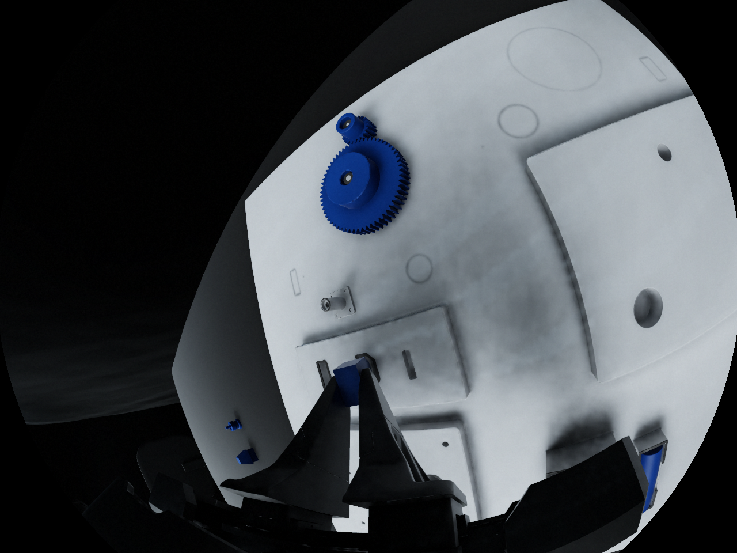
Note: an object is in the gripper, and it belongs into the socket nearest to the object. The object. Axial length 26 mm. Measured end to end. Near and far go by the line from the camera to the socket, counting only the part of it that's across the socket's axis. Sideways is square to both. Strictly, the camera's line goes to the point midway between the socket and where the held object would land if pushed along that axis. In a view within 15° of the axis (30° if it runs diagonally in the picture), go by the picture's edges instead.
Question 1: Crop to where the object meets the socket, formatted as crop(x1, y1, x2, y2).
crop(300, 320, 400, 420)
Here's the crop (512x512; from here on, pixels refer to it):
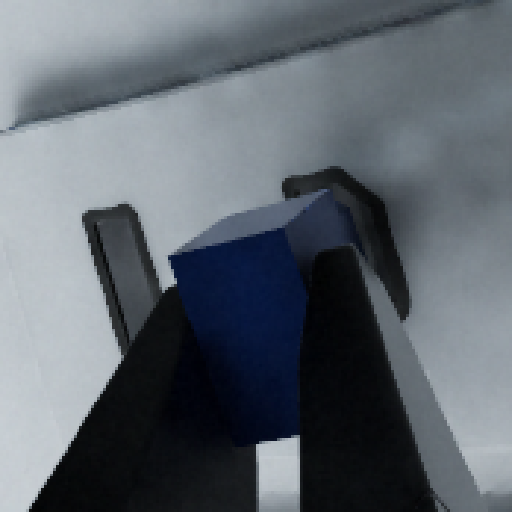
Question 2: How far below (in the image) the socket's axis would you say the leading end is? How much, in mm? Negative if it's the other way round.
-0.3
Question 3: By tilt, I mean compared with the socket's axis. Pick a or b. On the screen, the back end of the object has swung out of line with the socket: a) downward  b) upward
a
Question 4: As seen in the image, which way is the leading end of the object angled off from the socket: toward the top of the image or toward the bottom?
top
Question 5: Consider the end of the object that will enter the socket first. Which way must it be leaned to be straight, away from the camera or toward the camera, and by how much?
Toward the camera, 18°
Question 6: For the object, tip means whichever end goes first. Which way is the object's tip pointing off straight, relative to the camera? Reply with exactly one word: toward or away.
away
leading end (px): (332, 266)
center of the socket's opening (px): (349, 260)
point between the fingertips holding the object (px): (273, 292)
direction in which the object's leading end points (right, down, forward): [0.25, 0.08, 0.96]
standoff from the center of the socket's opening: 3.2 mm
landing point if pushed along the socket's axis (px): (348, 258)
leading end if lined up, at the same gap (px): (333, 268)
